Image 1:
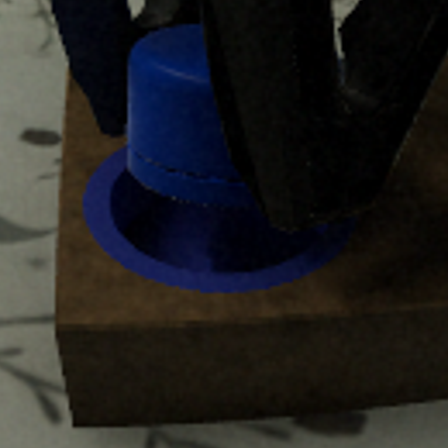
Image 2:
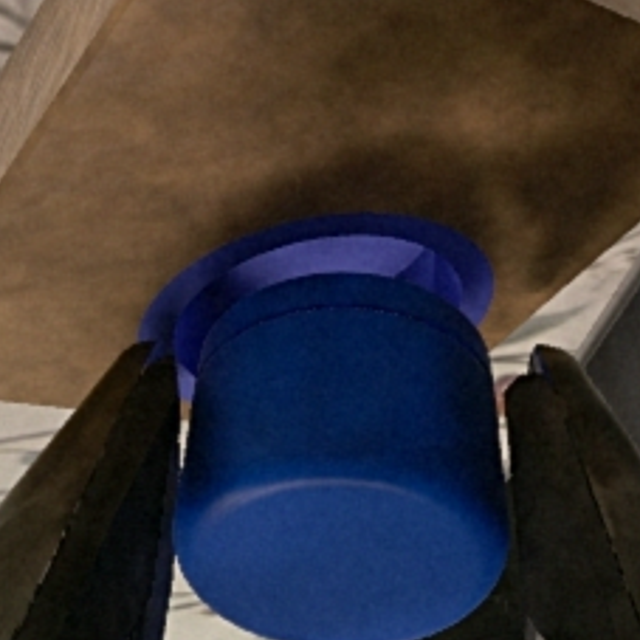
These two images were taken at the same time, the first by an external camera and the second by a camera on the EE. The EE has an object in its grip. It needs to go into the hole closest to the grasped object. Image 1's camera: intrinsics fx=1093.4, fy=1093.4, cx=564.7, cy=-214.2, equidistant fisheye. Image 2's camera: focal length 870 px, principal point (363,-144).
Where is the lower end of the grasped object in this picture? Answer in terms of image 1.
(235,166)
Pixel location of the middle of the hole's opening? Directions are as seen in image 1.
(220,200)
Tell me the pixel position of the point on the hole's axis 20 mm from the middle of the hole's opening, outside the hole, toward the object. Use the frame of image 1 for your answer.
(218,82)
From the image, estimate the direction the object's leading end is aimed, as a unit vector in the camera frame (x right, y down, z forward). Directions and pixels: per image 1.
[-0.08, 1.00, 0.01]
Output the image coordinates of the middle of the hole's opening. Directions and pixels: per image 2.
(321,323)
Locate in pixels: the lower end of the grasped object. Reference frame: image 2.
(345,373)
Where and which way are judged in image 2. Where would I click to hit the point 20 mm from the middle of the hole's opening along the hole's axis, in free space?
(351,539)
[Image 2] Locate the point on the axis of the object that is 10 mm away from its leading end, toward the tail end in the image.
(342,476)
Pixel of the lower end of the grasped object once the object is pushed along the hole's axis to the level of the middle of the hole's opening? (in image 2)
(335,313)
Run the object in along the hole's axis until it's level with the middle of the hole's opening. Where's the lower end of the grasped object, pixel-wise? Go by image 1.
(235,202)
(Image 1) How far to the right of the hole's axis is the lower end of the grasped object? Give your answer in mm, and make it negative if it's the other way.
2
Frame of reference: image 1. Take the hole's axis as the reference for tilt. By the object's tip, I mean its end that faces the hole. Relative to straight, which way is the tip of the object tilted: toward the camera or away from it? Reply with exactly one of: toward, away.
toward
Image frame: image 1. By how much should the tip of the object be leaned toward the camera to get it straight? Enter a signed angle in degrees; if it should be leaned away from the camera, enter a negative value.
-14°
